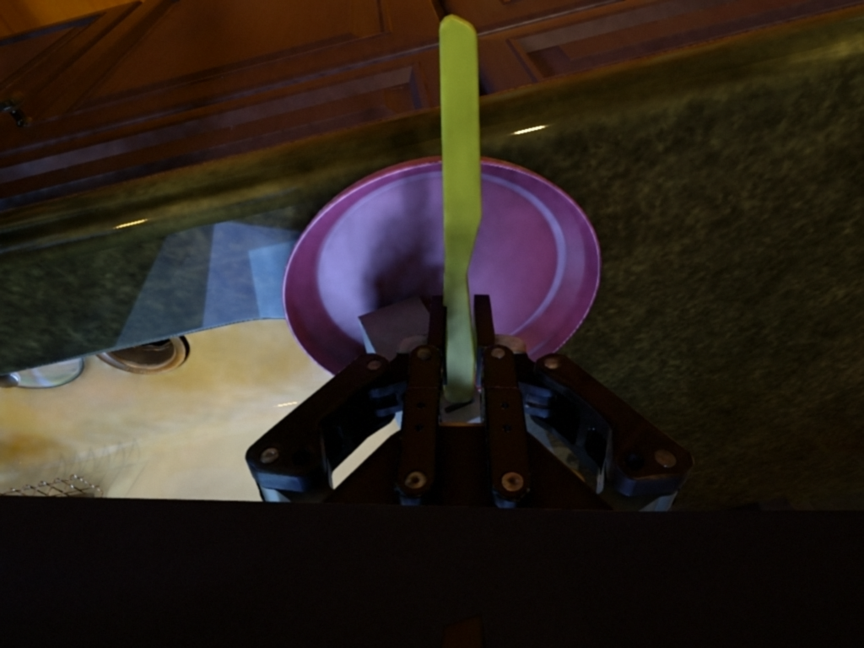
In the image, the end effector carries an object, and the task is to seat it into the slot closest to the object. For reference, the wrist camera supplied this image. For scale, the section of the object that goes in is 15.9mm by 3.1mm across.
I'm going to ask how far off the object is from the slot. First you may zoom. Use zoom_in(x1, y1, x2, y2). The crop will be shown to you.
zoom_in(420, 340, 530, 450)
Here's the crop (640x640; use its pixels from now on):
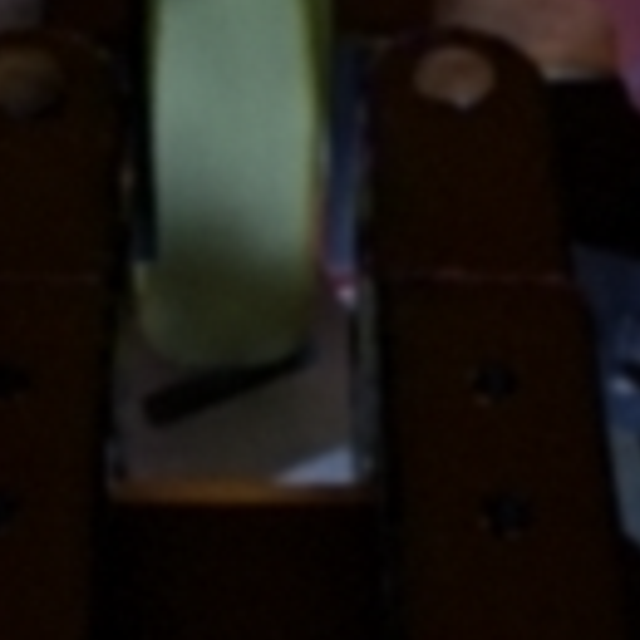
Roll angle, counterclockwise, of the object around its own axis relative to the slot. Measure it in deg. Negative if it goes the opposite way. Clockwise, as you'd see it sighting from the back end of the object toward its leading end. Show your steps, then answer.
Across its leading end, its midline runs from [162, 359] to [292, 356]
Matched to the slot, that would run from [168, 379] to [285, 336]
So it's rolled about 24° clockwise
Final answer: -24
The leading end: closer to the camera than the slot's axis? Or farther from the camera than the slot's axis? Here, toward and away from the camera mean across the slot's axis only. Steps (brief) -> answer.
Leading end at [227, 357], slot at [230, 379]
Gap along the axis ≈ 0.8 mm
Pushed straight in, it lands at [227, 362]
Its miss has a component of 16.6 px farther from the camera
Scale that way ≈ 9.62 px/mm
Offset = 16.6 / 9.62 = 1.7 mm
Final answer: Farther
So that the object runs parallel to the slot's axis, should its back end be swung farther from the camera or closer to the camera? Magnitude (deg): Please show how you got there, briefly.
If it were straight, the object would be seen about 34° from end-on
It's seen about 41° from end-on
Its back end leans 41 - 34 = 7° farther from the camera, so its leading end points closer to the camera
Final answer: Closer, 7 degrees
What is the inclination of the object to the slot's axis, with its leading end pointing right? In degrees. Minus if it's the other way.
-1
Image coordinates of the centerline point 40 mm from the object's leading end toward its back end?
[223, 20]
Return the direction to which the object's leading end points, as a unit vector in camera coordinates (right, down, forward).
[0.05, 0.76, 0.64]
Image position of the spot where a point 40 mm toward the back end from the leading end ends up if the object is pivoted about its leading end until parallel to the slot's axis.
[215, 64]
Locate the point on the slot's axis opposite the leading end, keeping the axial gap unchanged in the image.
[230, 374]
